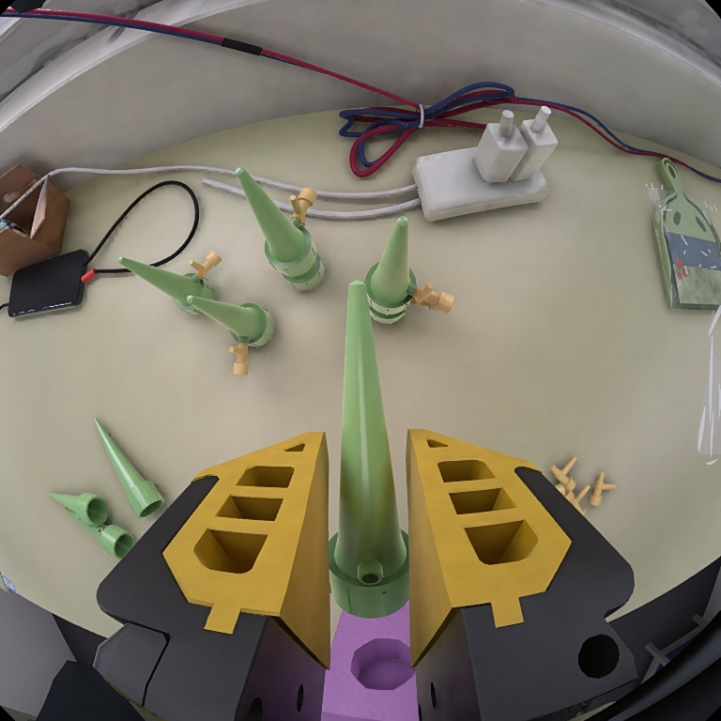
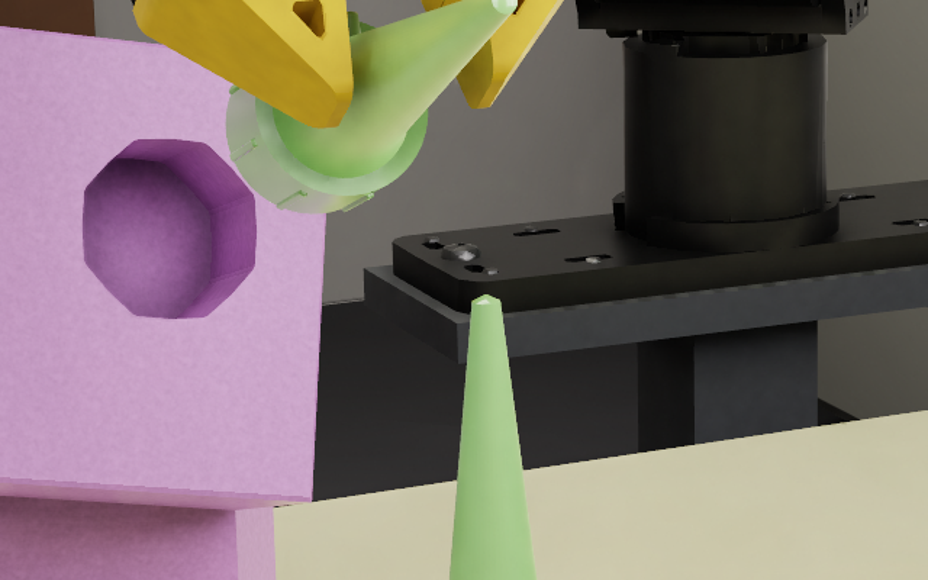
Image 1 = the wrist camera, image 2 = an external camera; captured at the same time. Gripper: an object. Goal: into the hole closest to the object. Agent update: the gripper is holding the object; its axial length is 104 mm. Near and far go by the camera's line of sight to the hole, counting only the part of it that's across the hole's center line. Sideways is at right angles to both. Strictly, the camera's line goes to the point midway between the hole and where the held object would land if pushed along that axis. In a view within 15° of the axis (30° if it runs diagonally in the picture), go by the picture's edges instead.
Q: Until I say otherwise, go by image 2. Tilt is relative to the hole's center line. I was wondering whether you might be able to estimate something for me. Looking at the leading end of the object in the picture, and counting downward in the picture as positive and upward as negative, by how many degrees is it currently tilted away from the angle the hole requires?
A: +3°

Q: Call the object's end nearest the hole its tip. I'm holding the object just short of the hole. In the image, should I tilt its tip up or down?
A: Up

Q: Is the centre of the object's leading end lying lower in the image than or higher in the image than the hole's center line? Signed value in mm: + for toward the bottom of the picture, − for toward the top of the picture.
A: -7.5

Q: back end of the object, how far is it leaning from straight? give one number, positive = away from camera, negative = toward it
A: -2°

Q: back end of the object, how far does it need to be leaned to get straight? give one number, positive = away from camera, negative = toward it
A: +2°
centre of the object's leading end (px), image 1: (371, 585)
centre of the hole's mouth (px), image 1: (383, 663)
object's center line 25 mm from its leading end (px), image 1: (370, 541)
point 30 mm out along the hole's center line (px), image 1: (380, 640)
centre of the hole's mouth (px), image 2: (170, 228)
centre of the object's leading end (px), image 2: (309, 128)
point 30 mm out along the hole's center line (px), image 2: (216, 211)
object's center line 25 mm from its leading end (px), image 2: (350, 101)
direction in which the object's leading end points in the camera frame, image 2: [-0.31, 0.13, 0.94]
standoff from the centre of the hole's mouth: 88.6 mm
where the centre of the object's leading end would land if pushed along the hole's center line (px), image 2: (162, 190)
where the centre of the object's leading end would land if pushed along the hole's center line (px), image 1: (384, 674)
